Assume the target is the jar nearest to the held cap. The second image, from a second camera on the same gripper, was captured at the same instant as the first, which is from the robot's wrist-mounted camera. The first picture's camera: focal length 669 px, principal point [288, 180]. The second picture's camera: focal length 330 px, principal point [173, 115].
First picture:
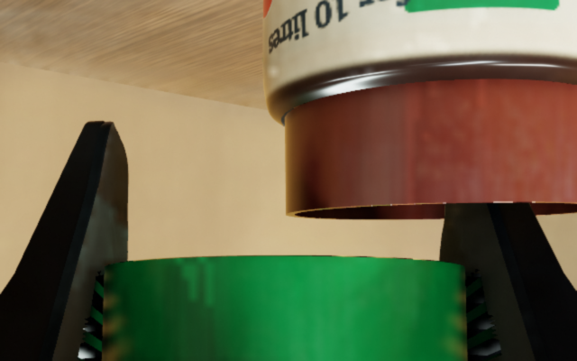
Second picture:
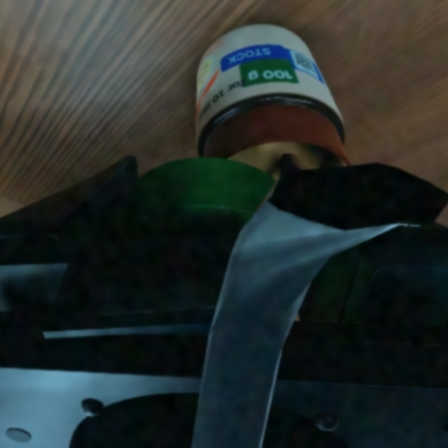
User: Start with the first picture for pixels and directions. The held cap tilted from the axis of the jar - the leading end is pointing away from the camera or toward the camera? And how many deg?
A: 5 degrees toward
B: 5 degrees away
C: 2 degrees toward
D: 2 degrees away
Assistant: B
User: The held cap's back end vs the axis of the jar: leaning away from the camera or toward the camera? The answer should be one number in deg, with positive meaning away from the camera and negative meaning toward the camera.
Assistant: -5
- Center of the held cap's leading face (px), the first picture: [285, 269]
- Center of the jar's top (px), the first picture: [441, 212]
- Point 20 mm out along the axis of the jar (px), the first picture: [445, 320]
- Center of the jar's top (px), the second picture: [276, 186]
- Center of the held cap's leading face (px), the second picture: [206, 215]
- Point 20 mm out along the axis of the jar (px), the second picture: [286, 232]
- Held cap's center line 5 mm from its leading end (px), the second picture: [206, 225]
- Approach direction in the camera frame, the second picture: [0.05, -0.68, 0.73]
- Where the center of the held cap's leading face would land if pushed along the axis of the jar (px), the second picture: [205, 193]
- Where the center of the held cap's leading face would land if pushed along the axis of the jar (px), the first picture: [284, 215]
